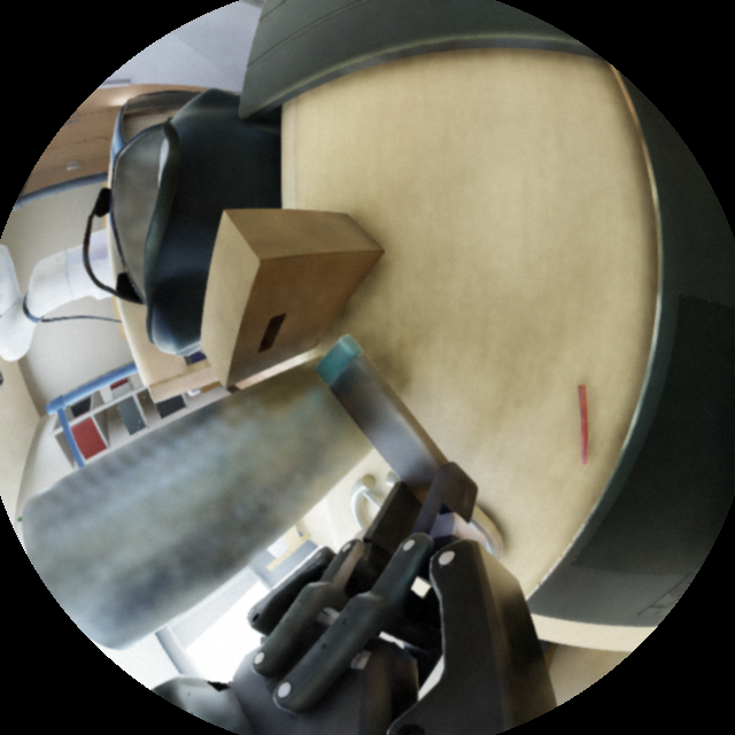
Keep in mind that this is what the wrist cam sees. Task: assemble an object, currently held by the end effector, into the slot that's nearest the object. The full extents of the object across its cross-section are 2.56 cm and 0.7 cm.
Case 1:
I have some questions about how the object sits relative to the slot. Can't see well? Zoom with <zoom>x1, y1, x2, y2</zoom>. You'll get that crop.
<zoom>200, 200, 500, 500</zoom>
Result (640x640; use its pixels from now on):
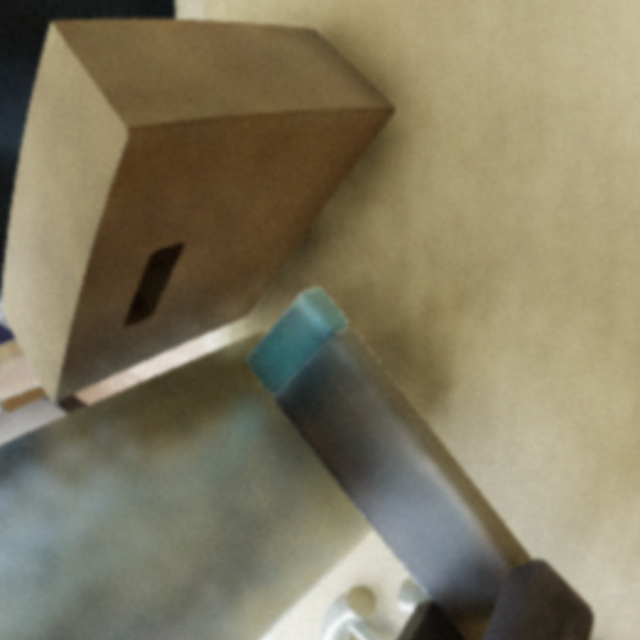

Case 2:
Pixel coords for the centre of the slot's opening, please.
[151, 287]

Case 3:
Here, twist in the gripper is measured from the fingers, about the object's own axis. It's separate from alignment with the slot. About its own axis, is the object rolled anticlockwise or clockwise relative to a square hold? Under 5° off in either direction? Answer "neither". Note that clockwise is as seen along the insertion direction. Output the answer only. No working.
neither

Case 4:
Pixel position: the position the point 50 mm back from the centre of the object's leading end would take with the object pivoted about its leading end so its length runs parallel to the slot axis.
[425, 510]

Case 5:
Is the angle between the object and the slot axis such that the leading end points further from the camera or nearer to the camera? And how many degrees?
nearer, 1°

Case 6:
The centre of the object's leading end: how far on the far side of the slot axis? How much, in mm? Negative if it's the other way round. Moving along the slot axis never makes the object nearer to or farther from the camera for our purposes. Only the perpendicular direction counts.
+4.3

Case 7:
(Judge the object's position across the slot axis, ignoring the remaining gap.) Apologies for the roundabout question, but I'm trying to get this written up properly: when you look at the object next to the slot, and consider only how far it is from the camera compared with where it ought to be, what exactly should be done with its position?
Move it closer to the camera

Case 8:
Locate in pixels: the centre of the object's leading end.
[279, 323]

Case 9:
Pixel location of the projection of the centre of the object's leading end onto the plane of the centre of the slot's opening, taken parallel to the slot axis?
[221, 246]

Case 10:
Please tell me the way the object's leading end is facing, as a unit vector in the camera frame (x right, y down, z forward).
[-0.61, -0.78, 0.11]

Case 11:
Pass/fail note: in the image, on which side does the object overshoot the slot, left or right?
Right

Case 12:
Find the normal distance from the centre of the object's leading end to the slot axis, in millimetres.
18.2 mm
